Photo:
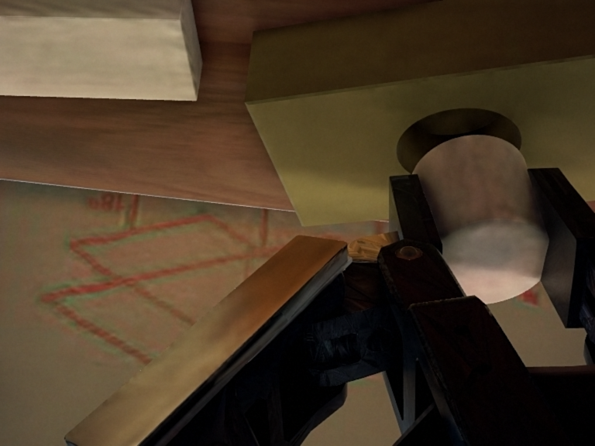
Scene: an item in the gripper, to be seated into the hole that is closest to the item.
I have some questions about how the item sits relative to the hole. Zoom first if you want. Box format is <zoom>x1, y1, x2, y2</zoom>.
<zoom>275, 30, 595, 350</zoom>
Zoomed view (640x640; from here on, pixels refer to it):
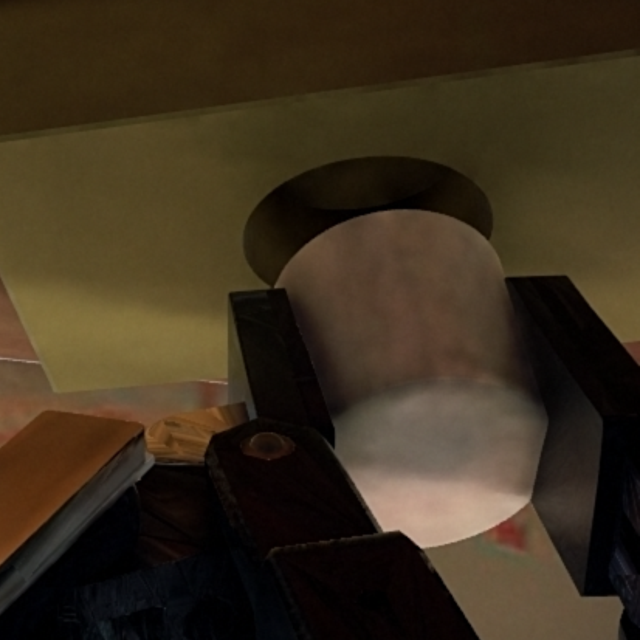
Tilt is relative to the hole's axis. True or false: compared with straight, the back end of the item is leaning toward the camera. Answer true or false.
true
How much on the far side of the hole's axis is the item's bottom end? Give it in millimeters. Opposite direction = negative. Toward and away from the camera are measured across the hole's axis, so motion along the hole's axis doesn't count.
0
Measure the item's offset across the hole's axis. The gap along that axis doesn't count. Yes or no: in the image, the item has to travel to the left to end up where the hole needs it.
Yes
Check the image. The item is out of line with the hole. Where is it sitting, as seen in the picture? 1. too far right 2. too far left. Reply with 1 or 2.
1
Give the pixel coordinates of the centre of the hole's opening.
(365, 236)
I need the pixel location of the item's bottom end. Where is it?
(384, 298)
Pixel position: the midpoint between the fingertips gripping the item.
(390, 354)
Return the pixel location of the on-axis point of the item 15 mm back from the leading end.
(405, 381)
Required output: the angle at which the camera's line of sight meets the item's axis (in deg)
43
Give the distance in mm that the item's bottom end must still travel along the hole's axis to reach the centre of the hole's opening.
10 mm
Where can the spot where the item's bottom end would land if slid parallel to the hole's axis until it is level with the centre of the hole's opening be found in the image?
(378, 233)
